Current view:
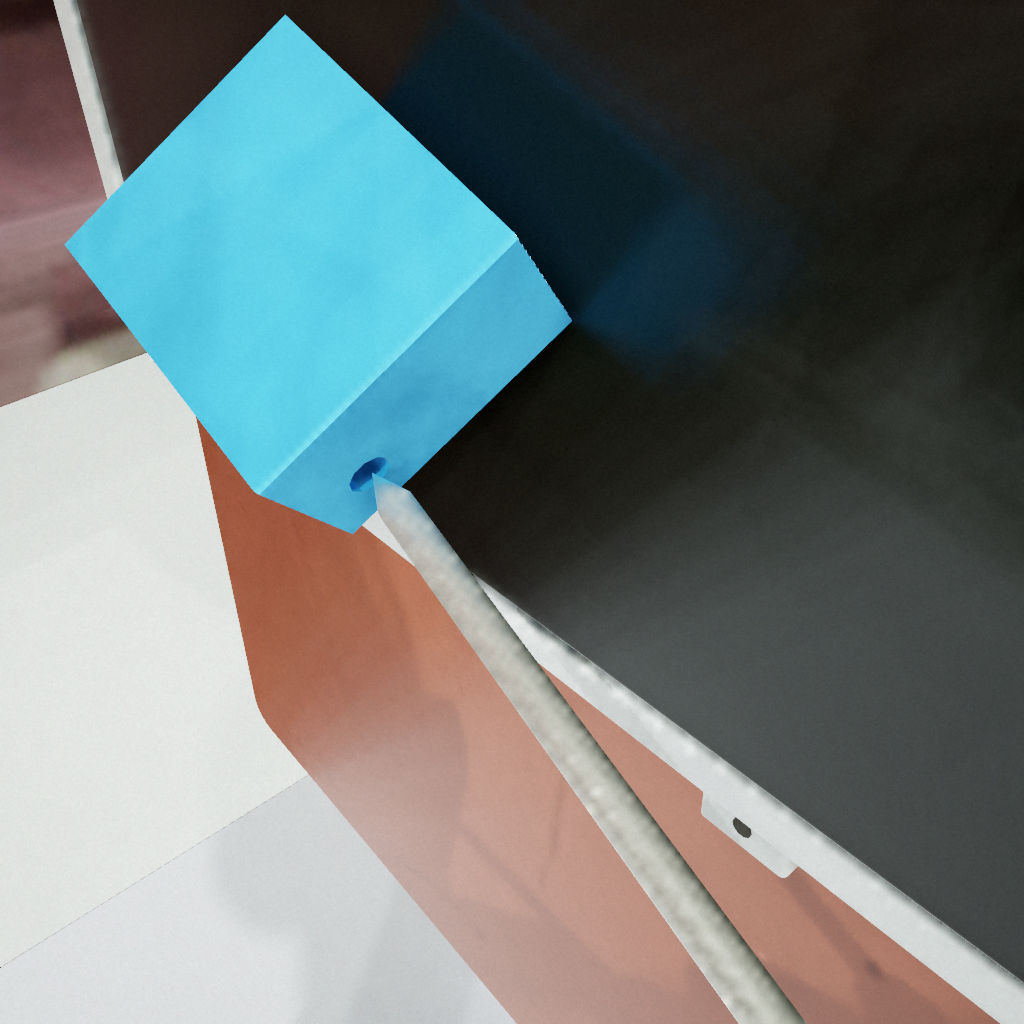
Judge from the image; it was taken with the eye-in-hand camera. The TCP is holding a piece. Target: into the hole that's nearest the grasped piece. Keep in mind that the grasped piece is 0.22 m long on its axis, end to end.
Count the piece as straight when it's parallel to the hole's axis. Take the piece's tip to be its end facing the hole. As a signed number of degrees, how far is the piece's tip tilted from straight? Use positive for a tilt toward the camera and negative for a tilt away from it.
-8°

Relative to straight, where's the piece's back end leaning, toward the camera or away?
It's leaning toward the camera.

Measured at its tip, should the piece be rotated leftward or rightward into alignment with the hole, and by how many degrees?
Leftward, 3°

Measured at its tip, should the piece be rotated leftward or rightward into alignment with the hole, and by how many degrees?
Leftward, 3°

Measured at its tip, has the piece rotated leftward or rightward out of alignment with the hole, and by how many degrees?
Rightward, 3°
